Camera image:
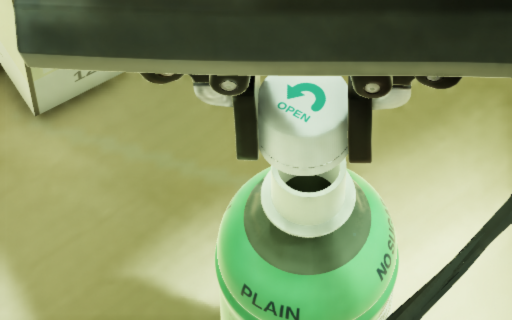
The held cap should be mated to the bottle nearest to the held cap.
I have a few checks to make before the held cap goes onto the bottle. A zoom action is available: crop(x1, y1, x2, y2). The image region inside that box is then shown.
crop(190, 50, 390, 250)
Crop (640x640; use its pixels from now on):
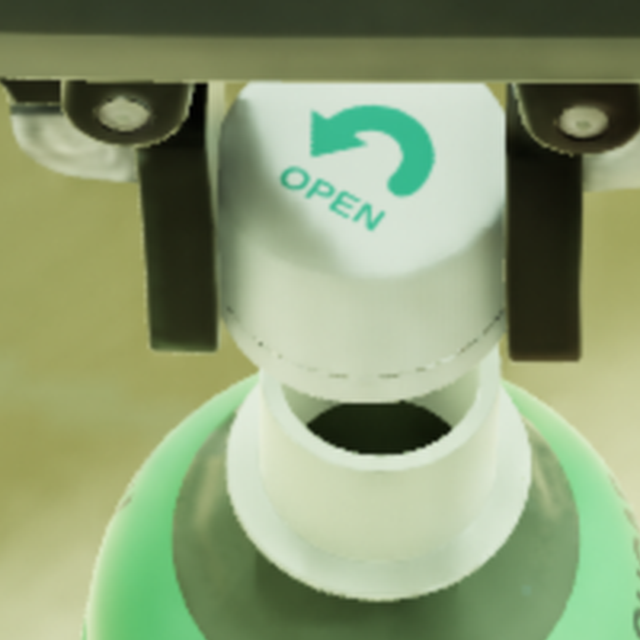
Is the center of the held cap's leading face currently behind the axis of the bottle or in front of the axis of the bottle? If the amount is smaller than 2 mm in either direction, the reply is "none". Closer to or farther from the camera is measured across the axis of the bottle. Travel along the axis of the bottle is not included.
in front
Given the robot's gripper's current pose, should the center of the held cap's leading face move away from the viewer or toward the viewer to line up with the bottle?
away
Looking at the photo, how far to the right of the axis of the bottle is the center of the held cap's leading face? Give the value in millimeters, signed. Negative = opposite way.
-1.4
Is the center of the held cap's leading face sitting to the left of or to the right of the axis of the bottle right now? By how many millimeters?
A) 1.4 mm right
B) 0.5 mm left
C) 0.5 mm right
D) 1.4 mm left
D
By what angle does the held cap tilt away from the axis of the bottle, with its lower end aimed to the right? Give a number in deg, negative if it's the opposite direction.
+1
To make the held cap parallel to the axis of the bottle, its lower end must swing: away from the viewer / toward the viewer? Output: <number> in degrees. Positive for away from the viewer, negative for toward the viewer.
+4
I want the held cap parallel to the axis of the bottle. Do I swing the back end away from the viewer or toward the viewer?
toward
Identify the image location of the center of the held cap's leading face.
(367, 276)
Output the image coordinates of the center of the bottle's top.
(379, 366)
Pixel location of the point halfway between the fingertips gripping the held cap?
(367, 282)
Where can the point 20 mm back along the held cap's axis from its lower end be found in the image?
(364, 159)
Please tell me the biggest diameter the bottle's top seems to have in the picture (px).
241 px
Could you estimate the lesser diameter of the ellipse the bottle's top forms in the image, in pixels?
208 px
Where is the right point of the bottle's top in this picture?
(501, 368)
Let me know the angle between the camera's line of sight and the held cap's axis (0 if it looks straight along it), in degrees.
35 degrees
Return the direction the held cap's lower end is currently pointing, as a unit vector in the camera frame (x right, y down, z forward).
[0.04, 0.56, 0.83]
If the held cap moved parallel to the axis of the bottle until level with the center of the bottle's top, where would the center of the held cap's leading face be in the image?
(365, 417)
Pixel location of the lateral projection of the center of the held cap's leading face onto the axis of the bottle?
(381, 224)
